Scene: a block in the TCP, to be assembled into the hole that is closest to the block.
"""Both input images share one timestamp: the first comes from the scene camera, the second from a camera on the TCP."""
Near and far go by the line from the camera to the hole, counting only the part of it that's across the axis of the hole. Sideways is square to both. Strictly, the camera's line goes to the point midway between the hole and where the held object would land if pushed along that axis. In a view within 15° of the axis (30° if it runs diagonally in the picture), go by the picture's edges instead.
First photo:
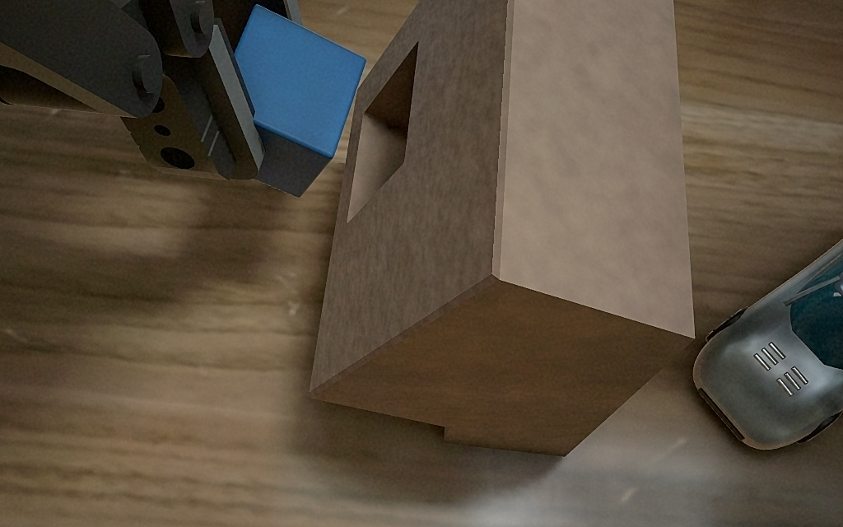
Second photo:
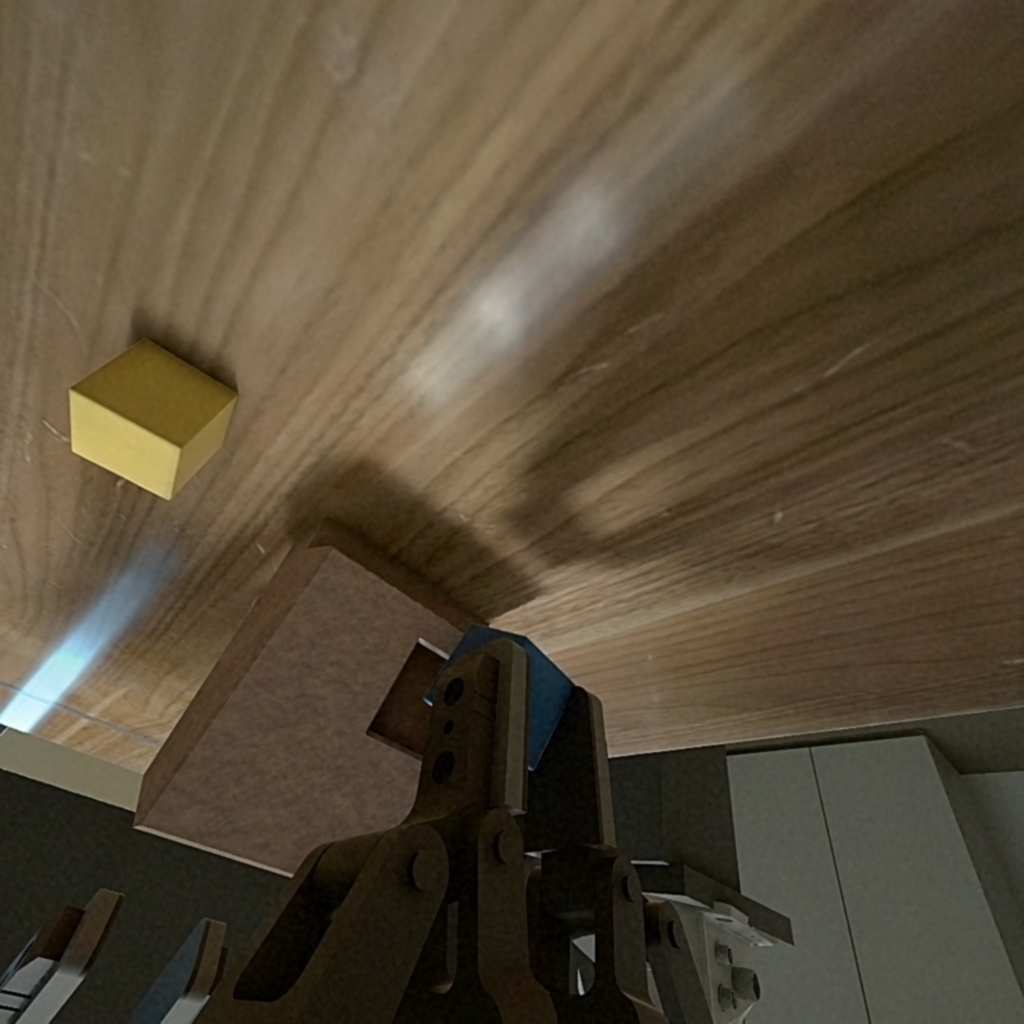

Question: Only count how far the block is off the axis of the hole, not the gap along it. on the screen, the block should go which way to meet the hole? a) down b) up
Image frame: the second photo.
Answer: a
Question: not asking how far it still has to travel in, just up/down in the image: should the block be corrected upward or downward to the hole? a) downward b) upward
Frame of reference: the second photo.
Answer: a
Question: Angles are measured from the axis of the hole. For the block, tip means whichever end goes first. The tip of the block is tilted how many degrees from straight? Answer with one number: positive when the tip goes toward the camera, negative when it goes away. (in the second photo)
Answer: +7°
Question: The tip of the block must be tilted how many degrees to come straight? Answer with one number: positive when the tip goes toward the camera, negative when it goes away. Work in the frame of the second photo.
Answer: -7°
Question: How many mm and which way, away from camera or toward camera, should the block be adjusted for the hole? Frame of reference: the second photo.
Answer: 5.6 mm toward the camera.
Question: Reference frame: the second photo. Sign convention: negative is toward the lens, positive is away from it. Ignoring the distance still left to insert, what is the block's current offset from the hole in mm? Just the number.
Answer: 5.6
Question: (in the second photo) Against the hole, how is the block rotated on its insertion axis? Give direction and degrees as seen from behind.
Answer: Clockwise 6°
